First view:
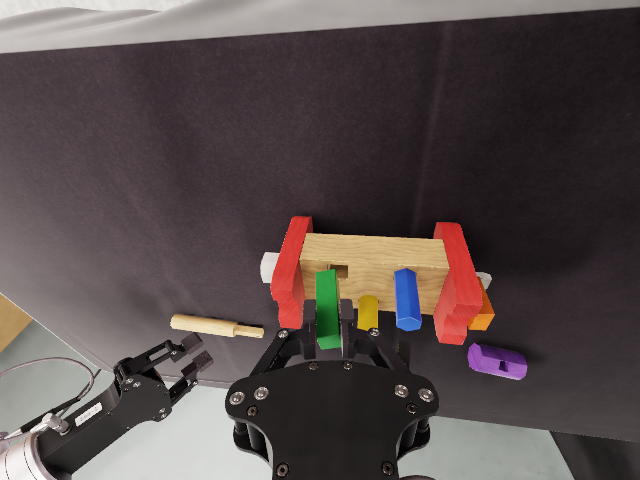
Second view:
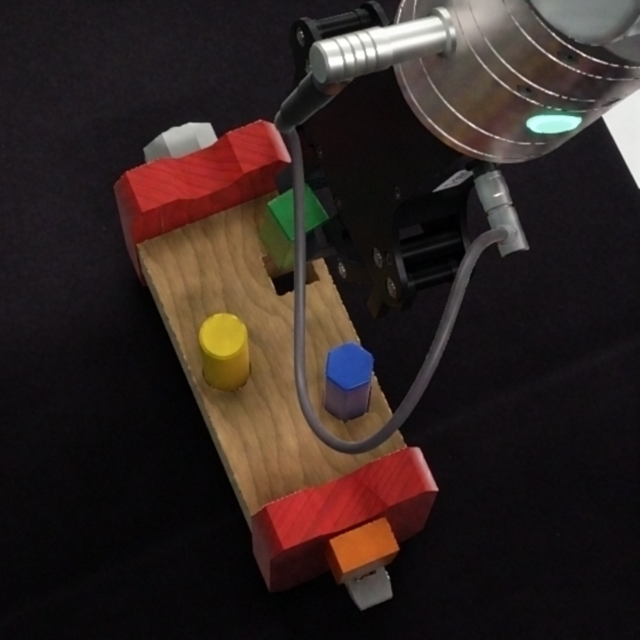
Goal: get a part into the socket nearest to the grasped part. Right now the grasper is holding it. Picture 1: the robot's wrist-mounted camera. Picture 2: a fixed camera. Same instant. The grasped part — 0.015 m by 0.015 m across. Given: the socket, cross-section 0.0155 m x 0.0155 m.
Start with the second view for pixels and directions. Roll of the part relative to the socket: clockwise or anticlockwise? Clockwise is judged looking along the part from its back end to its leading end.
anticlockwise
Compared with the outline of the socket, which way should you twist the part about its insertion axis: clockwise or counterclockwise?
Twist it clockwise.
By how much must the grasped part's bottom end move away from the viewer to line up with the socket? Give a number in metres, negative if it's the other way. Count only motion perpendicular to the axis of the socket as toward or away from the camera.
-0.007
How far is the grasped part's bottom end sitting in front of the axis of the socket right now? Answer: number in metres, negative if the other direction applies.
-0.007
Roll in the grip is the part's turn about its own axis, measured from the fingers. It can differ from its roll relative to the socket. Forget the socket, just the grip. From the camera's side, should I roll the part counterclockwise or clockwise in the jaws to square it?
clockwise
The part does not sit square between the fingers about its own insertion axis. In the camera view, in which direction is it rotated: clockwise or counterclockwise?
Counterclockwise
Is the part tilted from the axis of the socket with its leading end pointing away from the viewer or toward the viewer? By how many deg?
away, 8.2°
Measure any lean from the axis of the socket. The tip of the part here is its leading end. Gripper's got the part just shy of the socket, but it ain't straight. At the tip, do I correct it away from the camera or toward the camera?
Toward
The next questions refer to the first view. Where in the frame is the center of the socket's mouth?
(337, 271)
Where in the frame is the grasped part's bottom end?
(327, 276)
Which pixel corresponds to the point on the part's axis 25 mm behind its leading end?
(328, 303)
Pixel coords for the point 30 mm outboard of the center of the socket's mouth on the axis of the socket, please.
(333, 304)
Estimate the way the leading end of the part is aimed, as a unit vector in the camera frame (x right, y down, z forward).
[-0.01, -0.67, 0.74]
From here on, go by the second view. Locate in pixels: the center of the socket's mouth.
(290, 268)
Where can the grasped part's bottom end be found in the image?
(286, 242)
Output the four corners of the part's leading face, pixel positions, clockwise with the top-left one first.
(257, 235), (293, 213), (316, 249), (280, 272)
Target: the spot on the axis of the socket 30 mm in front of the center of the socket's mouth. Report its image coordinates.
(290, 240)
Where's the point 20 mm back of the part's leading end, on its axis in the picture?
(290, 231)
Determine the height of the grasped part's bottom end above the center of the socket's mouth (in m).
0.006 m
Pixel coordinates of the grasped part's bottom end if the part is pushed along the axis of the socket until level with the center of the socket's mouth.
(286, 248)
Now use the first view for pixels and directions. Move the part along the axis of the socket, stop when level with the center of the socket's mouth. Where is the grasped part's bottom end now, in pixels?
(328, 269)
